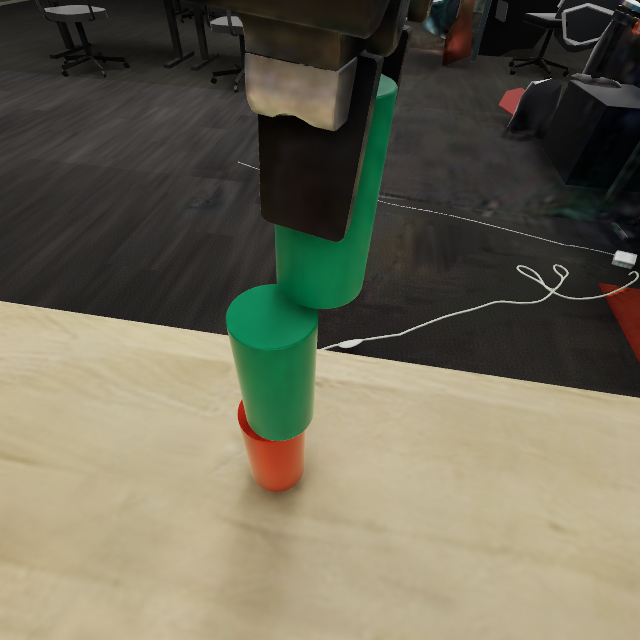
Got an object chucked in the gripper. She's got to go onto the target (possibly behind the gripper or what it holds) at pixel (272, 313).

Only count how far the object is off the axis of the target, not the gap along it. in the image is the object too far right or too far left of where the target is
too far right

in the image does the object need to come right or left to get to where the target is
left

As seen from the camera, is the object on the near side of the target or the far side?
far

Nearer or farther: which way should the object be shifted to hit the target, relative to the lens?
Nearer

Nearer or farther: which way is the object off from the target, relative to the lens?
Farther
